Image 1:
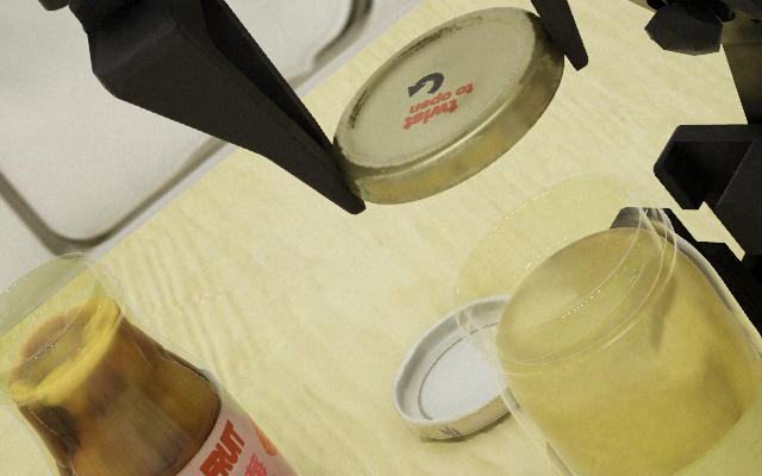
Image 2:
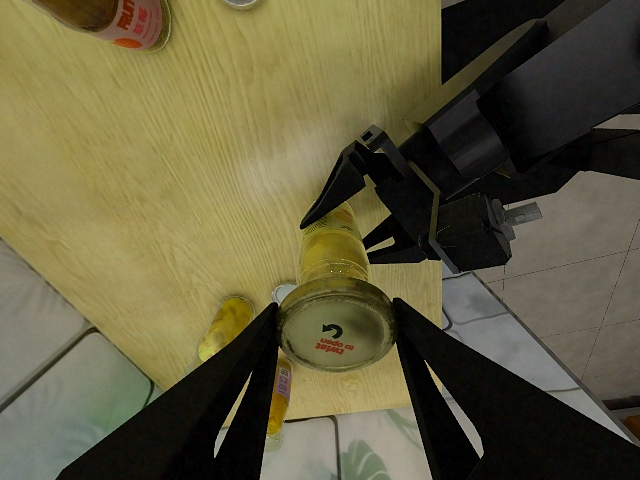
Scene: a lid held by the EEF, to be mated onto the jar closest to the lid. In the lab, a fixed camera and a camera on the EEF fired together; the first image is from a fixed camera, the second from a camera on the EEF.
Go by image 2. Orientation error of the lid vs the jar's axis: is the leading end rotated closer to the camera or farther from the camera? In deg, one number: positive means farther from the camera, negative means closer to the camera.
0

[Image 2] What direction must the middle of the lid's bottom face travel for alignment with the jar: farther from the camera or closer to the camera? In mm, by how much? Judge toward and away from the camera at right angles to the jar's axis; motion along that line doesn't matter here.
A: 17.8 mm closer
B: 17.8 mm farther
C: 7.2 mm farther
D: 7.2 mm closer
B

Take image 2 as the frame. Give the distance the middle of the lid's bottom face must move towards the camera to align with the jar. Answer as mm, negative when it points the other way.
-17.8

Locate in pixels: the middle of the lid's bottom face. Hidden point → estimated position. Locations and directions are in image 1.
(454, 115)

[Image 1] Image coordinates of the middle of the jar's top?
(547, 252)

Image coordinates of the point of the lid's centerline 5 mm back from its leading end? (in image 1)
(442, 99)

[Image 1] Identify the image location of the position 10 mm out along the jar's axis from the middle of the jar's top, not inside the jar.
(524, 220)

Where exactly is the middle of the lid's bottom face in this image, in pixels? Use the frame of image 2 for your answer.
(335, 322)

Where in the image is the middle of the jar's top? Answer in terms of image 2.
(334, 302)

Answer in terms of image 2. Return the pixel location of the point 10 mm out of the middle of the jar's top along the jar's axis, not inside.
(335, 314)

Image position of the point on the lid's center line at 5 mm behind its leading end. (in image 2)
(336, 331)

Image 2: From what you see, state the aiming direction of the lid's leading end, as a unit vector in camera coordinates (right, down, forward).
[0.01, -0.48, 0.88]

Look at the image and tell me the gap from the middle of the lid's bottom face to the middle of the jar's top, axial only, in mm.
31.6

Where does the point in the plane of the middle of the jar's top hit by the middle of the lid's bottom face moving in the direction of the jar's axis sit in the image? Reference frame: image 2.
(333, 280)

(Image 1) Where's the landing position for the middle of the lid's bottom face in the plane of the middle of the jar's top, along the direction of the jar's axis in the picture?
(527, 215)
